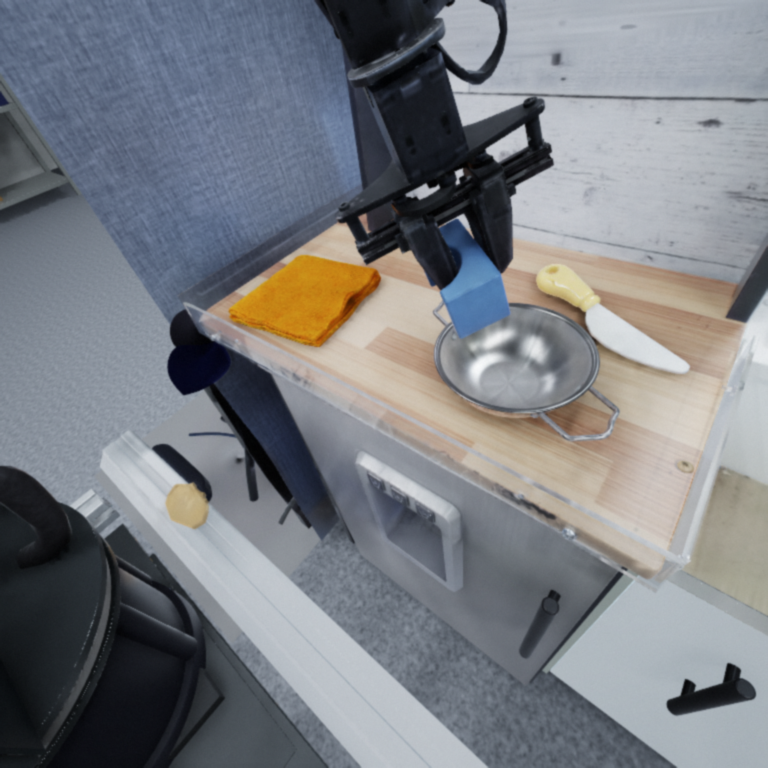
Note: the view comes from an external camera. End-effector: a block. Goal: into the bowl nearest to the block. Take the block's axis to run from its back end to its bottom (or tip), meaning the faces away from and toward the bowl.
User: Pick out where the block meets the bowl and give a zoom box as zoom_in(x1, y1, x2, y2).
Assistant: zoom_in(280, 180, 660, 560)
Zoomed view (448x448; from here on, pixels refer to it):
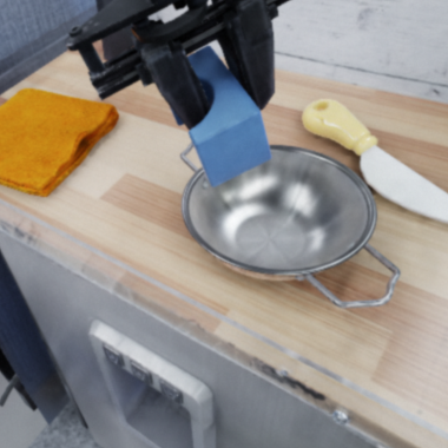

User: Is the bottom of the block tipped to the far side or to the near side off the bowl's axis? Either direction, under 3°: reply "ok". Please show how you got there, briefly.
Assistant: Bottom at (219, 136)
10 mm back along its center line: (213, 122)
If it were straight, that would be at (219, 119)
The difference has a component of 2.0 px to the near side
At about 1.21 px/mm, that's 2.0 / 1.21 = 1.7 mm
Its back end leans asin(1.7 / 10) = 10° that way, so its bottom points to the far side
Answer: Far side

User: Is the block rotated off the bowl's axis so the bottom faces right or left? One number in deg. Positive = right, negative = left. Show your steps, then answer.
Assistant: Bottom at (219, 136)
10 mm back along its center line: (213, 122)
If it were straight, that would be at (219, 119)
The difference has a component of 5.1 px left
At about 2.13 px/mm, that's 5.1 / 2.13 = 2.4 mm
Its back end leans asin(2.4 / 10) = 14° that way, so its bottom points right
Answer: 14

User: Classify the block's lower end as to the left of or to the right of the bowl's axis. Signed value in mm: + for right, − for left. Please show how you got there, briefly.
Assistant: Bottom at (219, 136), bowl at (274, 201)
Gap along the axis ≈ 36.5 mm
Pushed straight in, it lands at (218, 192)
Its miss has a component of 56.2 px left
Scale that way ≈ 1.92 px/mm
Offset = 56.2 / 1.92 = 29.3 mm
Answer: -29.3

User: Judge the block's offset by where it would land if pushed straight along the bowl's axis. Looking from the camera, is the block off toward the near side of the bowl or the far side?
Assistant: Far side

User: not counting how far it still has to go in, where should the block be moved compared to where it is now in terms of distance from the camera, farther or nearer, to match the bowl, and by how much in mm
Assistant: nearer, 6.1 mm

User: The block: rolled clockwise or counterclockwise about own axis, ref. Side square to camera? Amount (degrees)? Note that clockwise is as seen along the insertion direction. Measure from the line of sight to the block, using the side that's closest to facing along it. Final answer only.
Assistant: Counterclockwise, 7°
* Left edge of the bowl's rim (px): (187, 198)
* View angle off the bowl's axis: 47°
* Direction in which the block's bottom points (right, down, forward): [0.41, 0.54, 0.74]
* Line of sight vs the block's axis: 48°
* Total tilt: 17°
